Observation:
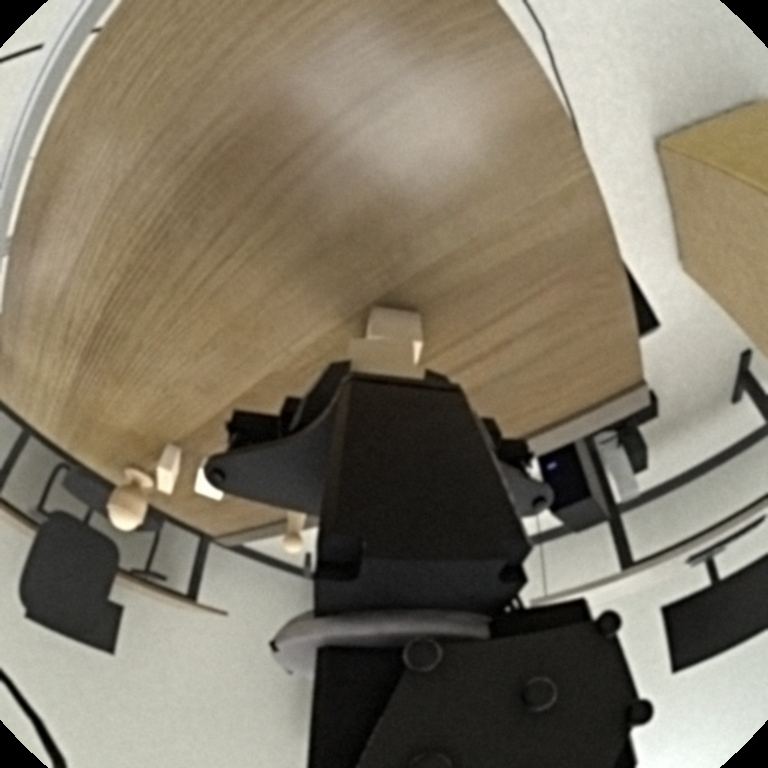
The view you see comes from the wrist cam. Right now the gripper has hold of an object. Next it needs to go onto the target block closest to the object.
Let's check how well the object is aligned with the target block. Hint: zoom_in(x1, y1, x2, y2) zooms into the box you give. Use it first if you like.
zoom_in(300, 250, 460, 410)
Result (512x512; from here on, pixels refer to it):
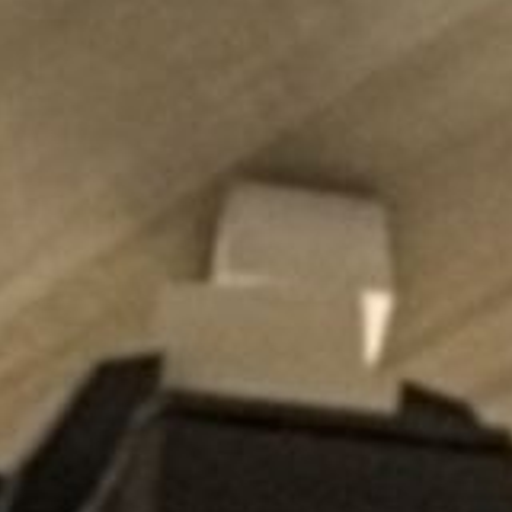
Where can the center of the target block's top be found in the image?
(293, 348)
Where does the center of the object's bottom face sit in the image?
(265, 358)
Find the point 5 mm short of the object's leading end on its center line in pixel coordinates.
(264, 381)
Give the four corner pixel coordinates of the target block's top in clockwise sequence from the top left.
(221, 271), (394, 295), (357, 417), (200, 397)
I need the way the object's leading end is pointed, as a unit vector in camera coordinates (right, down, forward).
[0.02, -0.69, 0.72]
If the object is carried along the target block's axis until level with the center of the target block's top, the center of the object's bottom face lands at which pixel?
(267, 267)
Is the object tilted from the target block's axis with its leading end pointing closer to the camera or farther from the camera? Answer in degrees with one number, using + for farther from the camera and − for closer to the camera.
+1
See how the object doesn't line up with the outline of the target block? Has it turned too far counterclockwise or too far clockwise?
counterclockwise
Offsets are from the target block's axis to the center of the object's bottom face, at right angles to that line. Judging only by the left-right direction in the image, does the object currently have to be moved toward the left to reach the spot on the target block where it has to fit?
No
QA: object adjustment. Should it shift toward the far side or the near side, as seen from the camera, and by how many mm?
Far side, 16.9 mm
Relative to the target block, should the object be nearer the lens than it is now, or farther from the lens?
Farther
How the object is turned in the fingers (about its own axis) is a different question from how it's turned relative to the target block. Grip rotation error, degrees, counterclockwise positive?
+10°
